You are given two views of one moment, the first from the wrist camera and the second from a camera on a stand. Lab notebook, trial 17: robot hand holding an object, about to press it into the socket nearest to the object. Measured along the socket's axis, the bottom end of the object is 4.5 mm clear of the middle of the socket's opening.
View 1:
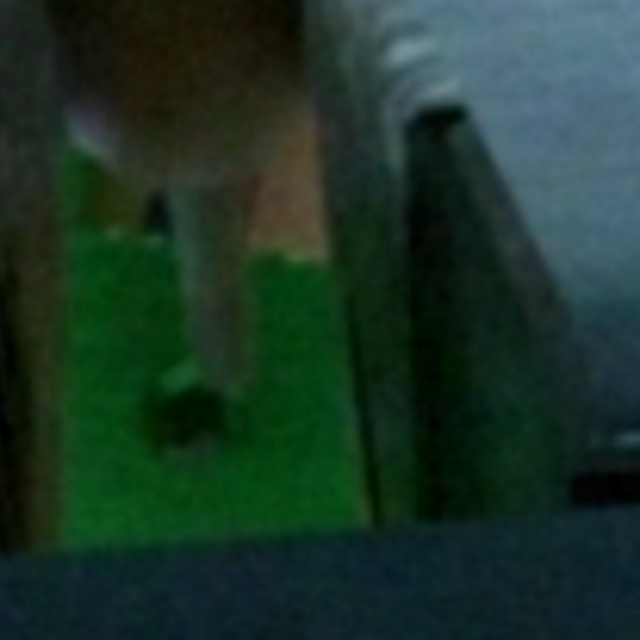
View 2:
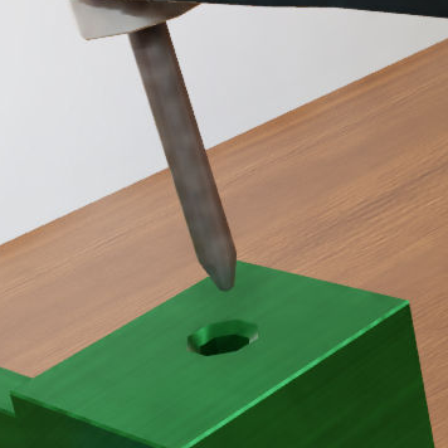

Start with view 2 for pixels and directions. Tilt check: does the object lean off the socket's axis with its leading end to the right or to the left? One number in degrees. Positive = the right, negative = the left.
+5
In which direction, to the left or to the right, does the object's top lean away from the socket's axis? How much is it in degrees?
left, 5°
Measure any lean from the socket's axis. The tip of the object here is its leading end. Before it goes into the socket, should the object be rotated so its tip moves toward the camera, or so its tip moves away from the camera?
It should be rotated so its tip moves away from the camera.
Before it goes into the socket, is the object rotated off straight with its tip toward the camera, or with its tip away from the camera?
It's rotated with its tip toward the camera.
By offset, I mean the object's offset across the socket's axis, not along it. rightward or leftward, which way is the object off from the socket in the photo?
rightward
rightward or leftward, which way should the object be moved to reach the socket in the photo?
leftward
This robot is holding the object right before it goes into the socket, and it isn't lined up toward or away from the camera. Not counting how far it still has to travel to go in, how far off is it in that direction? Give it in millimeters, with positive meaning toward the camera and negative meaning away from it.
-2.4 mm
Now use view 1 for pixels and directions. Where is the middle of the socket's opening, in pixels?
(193, 416)
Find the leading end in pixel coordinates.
(228, 385)
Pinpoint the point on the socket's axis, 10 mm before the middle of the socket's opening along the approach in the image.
(179, 355)
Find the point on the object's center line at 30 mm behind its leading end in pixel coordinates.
(193, 117)
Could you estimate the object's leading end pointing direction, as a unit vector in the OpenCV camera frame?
[0.07, 0.63, 0.77]
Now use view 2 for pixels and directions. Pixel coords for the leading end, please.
(227, 289)
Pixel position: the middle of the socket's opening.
(222, 337)
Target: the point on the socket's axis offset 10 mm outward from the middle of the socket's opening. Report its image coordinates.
(204, 256)
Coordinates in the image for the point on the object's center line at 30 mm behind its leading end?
(148, 34)
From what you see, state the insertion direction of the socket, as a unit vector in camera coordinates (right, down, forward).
[0.20, 0.91, 0.36]
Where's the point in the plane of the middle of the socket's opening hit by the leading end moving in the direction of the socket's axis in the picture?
(235, 325)
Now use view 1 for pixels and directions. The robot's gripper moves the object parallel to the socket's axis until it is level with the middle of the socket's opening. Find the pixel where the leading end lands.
(233, 412)
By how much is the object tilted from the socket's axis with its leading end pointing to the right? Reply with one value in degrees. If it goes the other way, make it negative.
-2
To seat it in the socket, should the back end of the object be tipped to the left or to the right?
left
